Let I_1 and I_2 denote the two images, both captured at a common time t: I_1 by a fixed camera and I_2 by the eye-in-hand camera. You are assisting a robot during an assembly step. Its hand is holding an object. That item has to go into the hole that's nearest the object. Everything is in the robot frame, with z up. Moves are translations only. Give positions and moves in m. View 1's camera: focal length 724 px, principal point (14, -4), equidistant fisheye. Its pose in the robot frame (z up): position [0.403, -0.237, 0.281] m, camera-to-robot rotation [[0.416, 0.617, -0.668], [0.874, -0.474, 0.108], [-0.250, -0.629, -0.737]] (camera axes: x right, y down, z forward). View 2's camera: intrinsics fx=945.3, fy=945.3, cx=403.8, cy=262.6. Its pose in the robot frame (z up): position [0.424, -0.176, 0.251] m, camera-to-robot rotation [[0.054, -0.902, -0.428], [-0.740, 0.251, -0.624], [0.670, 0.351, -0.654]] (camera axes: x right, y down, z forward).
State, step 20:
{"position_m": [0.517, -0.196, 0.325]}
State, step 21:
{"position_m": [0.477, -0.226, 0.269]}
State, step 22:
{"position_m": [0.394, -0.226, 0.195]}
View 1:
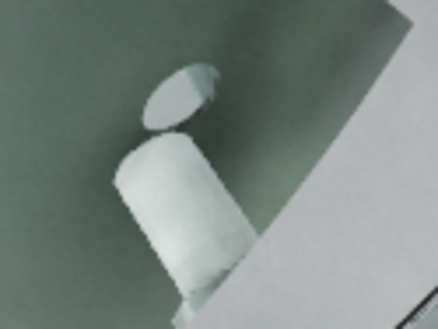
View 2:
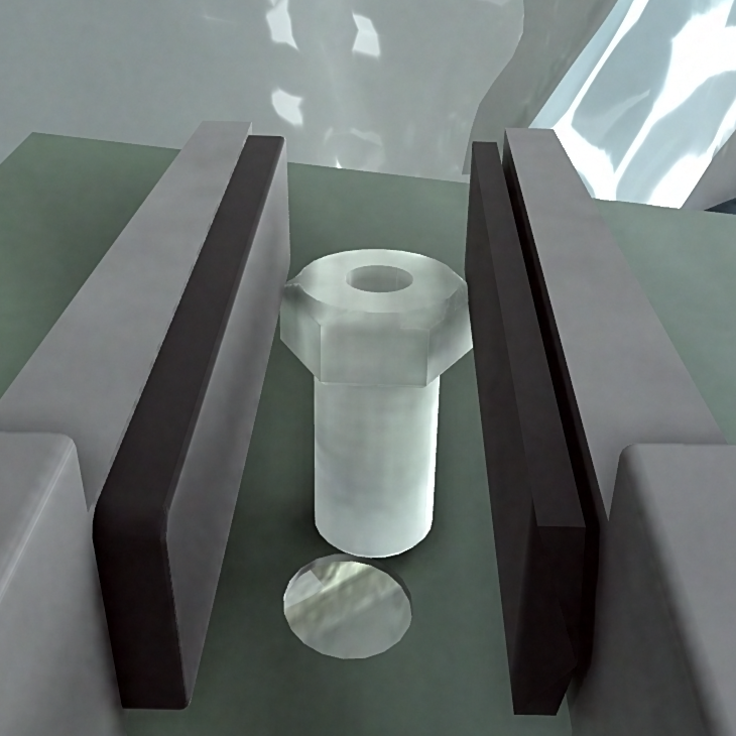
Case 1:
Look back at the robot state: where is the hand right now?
[0.394, -0.226, 0.195]
